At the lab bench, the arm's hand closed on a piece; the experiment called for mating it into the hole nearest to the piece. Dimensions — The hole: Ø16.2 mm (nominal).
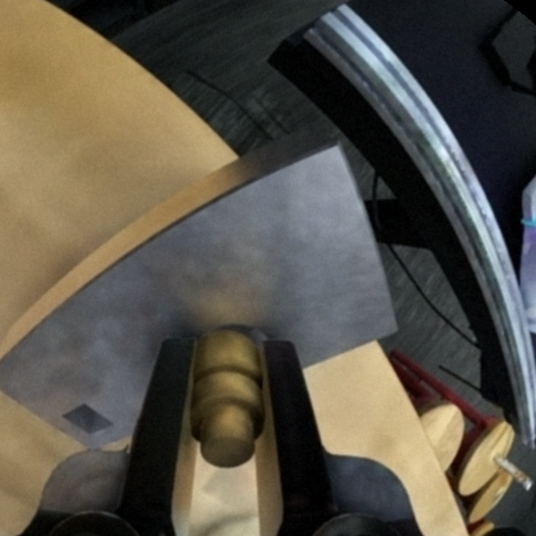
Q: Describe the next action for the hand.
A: Swing the piece's back end 11° further from the camera, pivoting on its leading end. Move the piece 2 mm to the right. Then push it straight in.
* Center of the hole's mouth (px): [233, 353]
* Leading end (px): [224, 361]
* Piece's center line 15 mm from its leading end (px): [225, 411]
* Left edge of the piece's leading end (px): [186, 363]
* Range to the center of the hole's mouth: 6.9 cm
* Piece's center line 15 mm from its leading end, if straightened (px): [226, 421]
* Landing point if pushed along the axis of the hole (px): [223, 355]
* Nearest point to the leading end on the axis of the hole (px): [233, 360]
